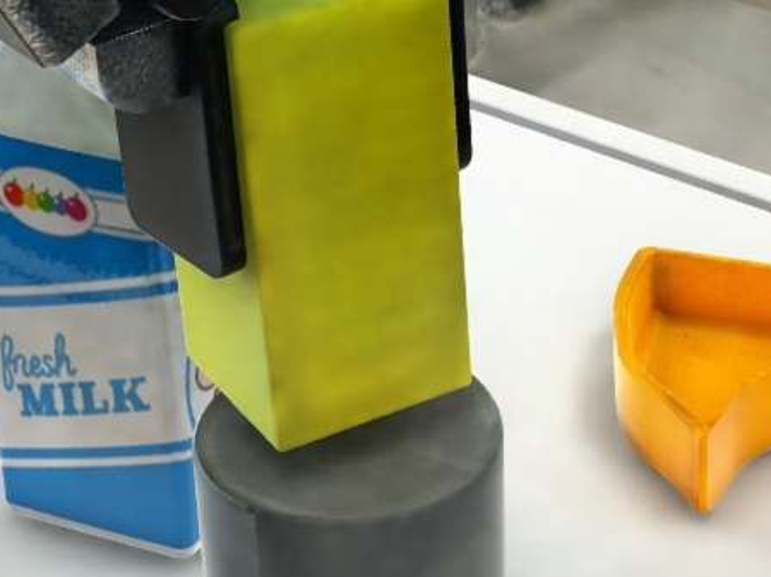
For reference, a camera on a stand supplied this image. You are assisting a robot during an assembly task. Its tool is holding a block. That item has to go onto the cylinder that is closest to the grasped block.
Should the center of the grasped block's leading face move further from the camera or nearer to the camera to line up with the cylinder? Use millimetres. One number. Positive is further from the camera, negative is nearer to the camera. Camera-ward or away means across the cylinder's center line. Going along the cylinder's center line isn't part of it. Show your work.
Leading end at (328, 371), cylinder at (345, 428)
Gap along the axis ≈ 7.6 mm
Pushed straight on, it lands at (331, 417)
Its miss has a component of 12.5 px further from the camera
Scale that way ≈ 4.07 px/mm
Offset = 12.5 / 4.07 = 3.1 mm
Answer: -3.1
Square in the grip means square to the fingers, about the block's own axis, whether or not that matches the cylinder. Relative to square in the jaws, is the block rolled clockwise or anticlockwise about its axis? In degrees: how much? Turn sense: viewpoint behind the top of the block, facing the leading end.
clockwise, 10°
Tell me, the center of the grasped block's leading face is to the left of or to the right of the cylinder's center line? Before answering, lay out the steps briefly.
Leading end at (328, 371), cylinder at (345, 428)
Gap along the axis ≈ 7.6 mm
Pushed straight on, it lands at (331, 417)
Its miss has a component of 14.0 px to the left
Scale that way ≈ 7.24 px/mm
Offset = 14.0 / 7.24 = 1.9 mm
Answer: left
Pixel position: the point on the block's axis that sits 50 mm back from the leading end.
(295, 40)
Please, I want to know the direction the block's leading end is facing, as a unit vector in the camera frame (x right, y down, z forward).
[0.06, 0.83, 0.55]
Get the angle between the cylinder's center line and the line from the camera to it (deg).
56°
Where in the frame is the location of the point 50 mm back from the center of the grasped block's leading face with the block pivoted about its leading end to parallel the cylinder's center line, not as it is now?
(307, 41)
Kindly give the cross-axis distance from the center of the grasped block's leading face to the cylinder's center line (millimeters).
3.6 mm
